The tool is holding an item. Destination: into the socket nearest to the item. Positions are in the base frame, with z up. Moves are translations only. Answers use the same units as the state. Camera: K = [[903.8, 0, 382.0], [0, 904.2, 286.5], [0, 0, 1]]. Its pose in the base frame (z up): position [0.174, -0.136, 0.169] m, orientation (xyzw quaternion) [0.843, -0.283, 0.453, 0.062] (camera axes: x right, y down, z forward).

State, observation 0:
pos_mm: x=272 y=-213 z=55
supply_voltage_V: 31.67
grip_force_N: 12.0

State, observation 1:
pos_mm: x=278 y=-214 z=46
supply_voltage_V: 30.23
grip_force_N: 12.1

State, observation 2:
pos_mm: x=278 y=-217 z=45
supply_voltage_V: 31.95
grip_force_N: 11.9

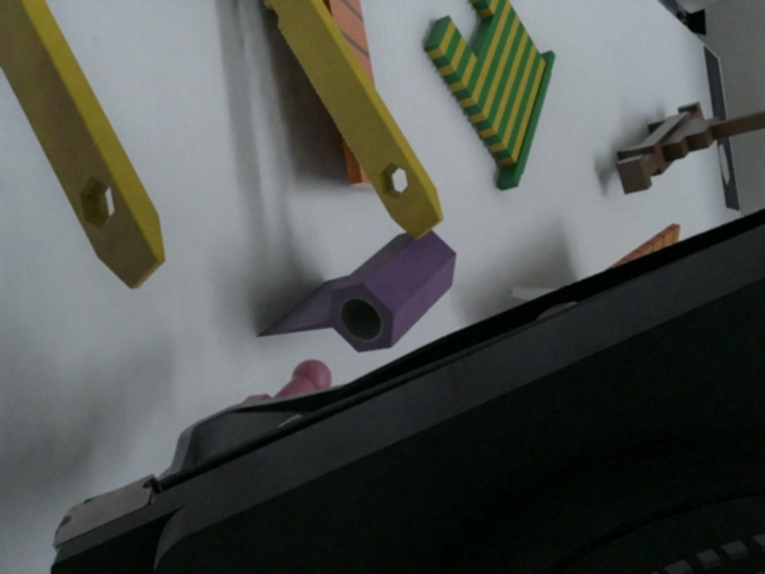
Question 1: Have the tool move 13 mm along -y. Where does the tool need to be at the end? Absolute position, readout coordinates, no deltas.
x=278 y=-230 z=45
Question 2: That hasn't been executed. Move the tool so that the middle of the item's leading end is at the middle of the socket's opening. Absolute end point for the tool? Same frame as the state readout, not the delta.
x=299 y=-217 z=44
